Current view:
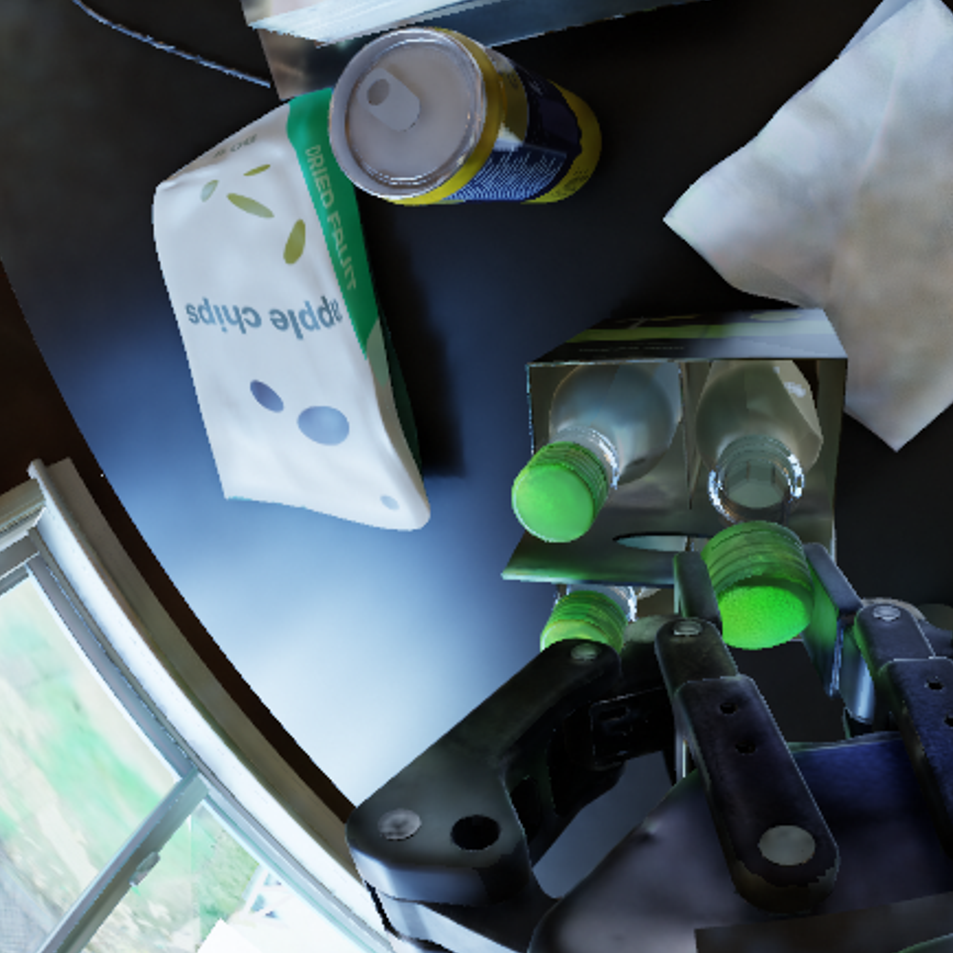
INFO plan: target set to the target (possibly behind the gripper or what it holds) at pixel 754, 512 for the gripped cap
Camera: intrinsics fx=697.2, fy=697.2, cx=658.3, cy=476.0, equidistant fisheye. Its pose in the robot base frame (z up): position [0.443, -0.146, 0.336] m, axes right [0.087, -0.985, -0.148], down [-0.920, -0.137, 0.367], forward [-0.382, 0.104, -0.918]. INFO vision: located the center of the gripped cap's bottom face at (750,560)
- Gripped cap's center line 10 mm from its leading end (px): (757,590)
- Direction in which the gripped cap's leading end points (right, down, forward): [-0.06, -0.60, 0.80]
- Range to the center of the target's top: 19.1 cm
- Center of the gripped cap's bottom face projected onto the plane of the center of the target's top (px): (753,514)
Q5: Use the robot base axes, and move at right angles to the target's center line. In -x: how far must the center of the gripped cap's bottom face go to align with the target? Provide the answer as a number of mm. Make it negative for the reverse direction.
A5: -0.6
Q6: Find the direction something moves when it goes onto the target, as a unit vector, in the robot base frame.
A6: [0.00, 0.00, -1.00]
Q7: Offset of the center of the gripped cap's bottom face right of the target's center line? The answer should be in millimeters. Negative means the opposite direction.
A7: -0.3
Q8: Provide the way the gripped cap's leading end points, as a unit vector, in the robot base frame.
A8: [0.24, 0.23, -0.94]
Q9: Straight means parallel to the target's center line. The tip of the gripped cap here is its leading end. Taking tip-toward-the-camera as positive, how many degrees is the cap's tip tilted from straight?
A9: 15 degrees
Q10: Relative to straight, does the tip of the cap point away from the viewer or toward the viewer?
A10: toward
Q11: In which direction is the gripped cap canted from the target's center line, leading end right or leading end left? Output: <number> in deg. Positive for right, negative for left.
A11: -12
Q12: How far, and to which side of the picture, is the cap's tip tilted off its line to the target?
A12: 12° to the left
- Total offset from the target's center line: 0.6 mm
